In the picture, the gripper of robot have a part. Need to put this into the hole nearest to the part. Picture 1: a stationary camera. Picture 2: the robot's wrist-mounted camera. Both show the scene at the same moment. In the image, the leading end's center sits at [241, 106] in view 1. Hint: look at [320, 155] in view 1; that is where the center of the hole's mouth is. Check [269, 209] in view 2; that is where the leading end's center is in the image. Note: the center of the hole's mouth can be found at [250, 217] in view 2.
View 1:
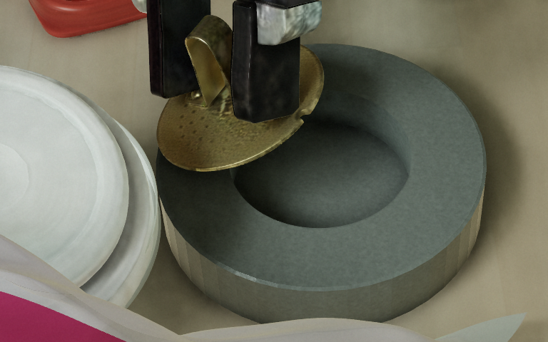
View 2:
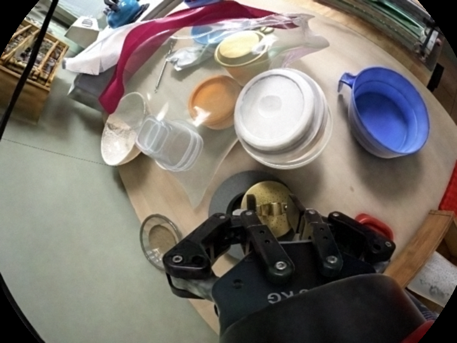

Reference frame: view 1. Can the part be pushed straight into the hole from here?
Not yet. Tilt the part's back end 20° right and 7° closer to the camera, pivoting on its leading end. Shift the part 24 mm right and 9 mm closer to the camera. Then push it straight in.

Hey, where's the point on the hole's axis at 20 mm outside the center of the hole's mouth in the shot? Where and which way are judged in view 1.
[318, 113]

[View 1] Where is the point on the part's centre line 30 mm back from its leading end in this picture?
[201, 38]

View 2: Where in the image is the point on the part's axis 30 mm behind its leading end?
[276, 206]

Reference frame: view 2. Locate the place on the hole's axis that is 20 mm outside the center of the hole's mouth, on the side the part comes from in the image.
[245, 219]

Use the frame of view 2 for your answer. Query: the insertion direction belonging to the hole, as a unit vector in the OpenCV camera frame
[0.37, 0.15, 0.92]

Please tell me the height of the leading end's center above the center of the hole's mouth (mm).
16 mm

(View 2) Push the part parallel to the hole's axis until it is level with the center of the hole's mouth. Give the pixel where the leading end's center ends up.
[271, 208]

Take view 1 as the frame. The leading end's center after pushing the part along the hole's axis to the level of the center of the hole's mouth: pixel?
[244, 140]

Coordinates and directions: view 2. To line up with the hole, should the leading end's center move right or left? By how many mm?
Left, 24 mm

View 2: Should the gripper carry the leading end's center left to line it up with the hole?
Yes
